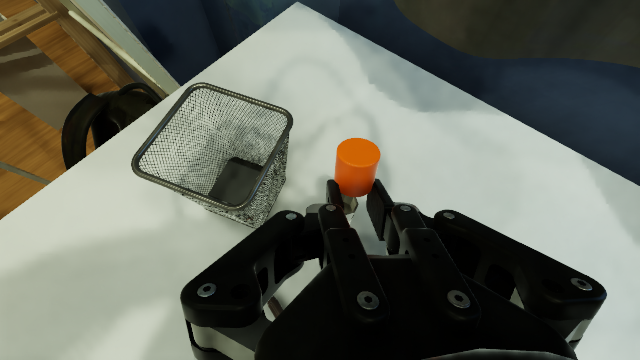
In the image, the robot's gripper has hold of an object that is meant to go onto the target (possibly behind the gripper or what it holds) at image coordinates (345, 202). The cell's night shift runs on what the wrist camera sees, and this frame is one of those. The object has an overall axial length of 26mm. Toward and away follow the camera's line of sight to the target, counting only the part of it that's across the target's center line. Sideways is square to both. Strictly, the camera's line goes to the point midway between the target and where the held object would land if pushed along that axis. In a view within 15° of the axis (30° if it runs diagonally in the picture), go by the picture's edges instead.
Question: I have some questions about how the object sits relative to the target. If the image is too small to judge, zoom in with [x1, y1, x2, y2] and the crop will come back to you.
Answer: [300, 150, 400, 250]
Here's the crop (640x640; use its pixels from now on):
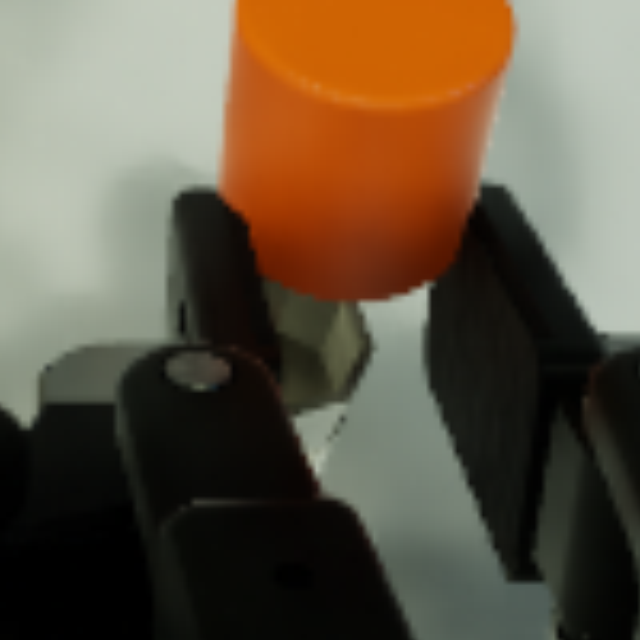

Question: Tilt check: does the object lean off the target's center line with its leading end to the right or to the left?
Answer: Right

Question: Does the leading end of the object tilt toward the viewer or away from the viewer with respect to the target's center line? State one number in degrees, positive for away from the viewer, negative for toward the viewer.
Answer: -17.3

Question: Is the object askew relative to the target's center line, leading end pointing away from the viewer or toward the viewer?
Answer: Toward

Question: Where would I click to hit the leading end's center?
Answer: [341, 210]

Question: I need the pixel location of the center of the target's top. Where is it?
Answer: [294, 338]

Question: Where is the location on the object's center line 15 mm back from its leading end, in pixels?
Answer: [359, 100]

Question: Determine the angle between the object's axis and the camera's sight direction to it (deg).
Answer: 42.7

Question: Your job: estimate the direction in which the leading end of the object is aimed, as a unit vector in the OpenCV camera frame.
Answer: [-0.02, 0.68, 0.74]

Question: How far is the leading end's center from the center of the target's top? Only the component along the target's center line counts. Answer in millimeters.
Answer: 38 mm

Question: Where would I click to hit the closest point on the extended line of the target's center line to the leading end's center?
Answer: [340, 208]

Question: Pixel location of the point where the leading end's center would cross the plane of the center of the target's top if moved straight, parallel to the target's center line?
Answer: [295, 340]
